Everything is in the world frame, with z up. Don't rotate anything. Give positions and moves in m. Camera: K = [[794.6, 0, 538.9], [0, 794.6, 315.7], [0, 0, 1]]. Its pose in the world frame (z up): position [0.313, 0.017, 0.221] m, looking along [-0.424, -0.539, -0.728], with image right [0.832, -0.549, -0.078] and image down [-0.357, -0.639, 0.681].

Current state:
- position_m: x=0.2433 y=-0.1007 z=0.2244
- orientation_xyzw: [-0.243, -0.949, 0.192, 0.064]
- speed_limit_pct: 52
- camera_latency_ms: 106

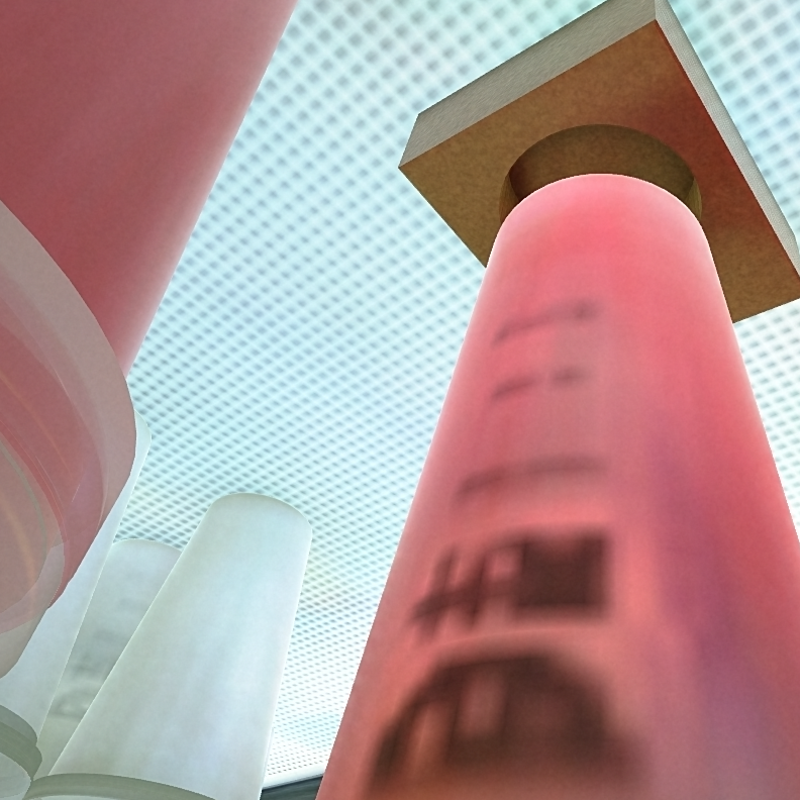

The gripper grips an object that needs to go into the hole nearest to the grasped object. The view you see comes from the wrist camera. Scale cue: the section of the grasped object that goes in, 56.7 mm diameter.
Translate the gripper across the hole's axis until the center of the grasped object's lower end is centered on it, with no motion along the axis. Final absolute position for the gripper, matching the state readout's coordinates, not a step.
x=0.2363 y=-0.1105 z=0.2244
